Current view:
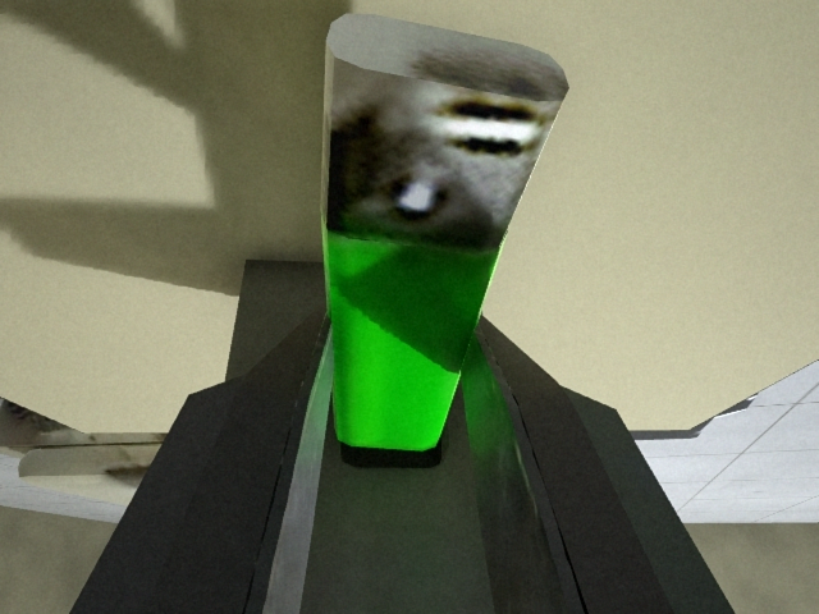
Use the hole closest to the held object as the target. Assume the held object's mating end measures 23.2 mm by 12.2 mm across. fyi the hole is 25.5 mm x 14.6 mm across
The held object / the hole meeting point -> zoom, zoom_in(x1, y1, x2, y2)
zoom_in(200, 70, 660, 530)
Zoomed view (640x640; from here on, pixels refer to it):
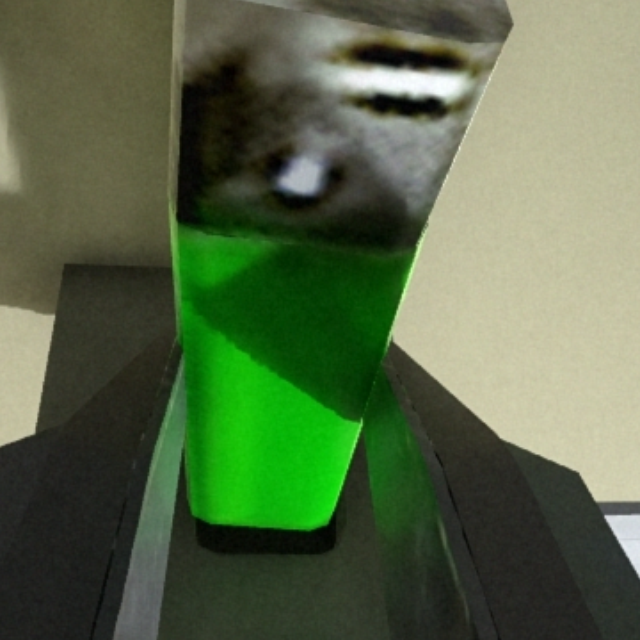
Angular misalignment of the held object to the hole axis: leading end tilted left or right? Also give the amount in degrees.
left, 1.5°
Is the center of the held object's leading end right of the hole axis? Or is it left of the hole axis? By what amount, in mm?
left, 1.6 mm
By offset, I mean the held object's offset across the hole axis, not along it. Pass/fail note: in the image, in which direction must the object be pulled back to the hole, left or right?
Right
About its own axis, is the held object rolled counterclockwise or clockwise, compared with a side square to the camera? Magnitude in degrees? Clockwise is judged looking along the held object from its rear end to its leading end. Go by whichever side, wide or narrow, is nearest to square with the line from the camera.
counterclockwise, 4.5°
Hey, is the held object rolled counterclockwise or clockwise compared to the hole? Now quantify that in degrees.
clockwise, 3.1°
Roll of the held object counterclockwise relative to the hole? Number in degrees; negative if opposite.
-3.1
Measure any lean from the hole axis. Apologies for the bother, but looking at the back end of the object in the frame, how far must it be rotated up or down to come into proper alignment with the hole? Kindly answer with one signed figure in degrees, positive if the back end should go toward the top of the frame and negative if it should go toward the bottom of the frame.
-10.5°
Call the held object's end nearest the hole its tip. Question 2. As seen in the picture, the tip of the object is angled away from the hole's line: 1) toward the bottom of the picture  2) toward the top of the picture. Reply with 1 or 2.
1
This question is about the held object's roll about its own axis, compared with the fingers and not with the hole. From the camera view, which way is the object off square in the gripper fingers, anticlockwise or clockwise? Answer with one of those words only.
clockwise
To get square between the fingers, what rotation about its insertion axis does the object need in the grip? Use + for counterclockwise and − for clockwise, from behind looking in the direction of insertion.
1.7°
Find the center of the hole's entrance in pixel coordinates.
[269, 508]
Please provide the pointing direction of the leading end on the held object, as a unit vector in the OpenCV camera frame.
[-0.10, 0.63, 0.77]
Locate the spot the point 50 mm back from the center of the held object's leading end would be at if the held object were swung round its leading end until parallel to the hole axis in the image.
[281, 347]
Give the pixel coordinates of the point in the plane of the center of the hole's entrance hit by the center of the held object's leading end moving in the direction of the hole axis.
[260, 503]
